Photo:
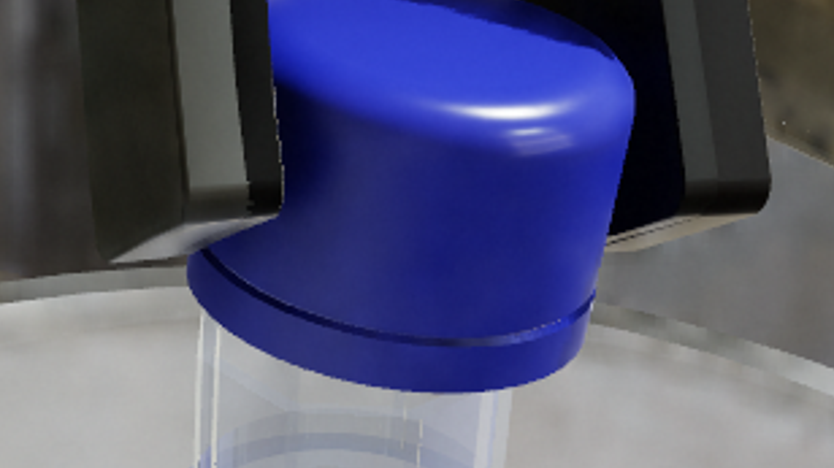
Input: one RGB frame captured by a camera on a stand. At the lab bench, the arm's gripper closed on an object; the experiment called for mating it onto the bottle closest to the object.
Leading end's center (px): [384, 294]
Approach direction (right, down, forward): [0.02, 0.85, 0.52]
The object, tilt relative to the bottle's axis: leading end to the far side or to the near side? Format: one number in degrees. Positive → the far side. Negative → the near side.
-3
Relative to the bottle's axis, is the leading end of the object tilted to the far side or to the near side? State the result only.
Near side
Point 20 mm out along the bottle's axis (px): [369, 102]
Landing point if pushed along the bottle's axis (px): [382, 323]
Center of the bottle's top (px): [355, 331]
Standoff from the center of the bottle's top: 2.7 mm
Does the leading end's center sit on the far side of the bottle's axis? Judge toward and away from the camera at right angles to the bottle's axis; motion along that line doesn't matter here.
Yes
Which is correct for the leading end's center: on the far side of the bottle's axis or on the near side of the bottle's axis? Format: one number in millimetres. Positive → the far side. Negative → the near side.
+1.5
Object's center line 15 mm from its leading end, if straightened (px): [396, 122]
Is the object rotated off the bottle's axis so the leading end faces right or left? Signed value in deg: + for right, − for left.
-6
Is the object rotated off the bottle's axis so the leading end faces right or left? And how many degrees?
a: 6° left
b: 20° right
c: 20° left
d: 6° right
a
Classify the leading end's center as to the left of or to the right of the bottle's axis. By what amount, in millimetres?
2.1 mm right
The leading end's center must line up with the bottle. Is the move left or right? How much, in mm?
2.1 mm left
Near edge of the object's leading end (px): [380, 388]
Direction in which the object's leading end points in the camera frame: [-0.10, 0.87, 0.48]
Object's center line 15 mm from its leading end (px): [418, 119]
